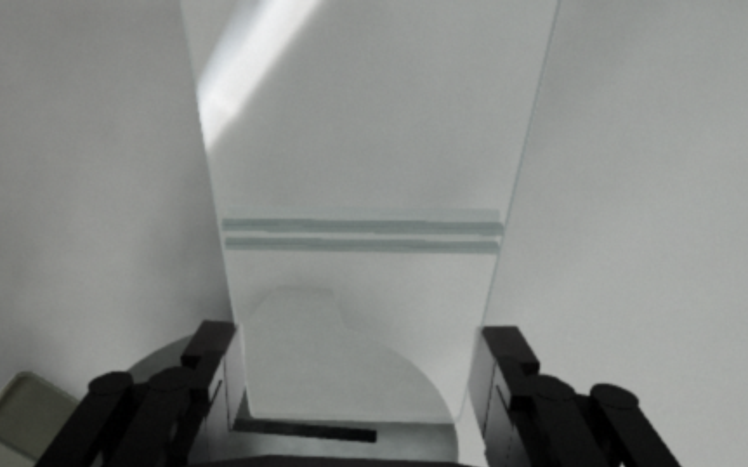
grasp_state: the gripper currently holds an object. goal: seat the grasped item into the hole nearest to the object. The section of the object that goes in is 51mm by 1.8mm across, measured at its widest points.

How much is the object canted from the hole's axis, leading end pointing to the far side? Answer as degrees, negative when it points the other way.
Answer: 7
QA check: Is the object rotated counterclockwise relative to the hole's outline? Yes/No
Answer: Yes
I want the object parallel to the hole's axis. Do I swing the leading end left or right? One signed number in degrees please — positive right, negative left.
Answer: -1
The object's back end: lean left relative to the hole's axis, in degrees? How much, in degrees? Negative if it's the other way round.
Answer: 1
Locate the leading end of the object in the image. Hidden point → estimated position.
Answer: (354, 418)
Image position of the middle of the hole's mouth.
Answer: (268, 427)
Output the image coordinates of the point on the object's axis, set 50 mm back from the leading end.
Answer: (359, 253)
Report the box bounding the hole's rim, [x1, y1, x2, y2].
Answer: [159, 412, 377, 443]
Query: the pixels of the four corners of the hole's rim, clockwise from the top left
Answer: (165, 412), (377, 430), (376, 443), (159, 424)
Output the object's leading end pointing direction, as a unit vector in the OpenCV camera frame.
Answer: [0.01, 0.70, 0.72]
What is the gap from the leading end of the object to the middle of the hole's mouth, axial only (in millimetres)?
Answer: 2.5 mm
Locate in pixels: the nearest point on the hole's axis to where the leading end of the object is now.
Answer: (267, 420)
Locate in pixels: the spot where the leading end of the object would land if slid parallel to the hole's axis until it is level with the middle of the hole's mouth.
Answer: (354, 426)
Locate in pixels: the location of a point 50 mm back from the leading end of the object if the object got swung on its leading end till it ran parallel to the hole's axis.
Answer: (363, 234)
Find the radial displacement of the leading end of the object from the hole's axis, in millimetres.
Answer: 21.2 mm
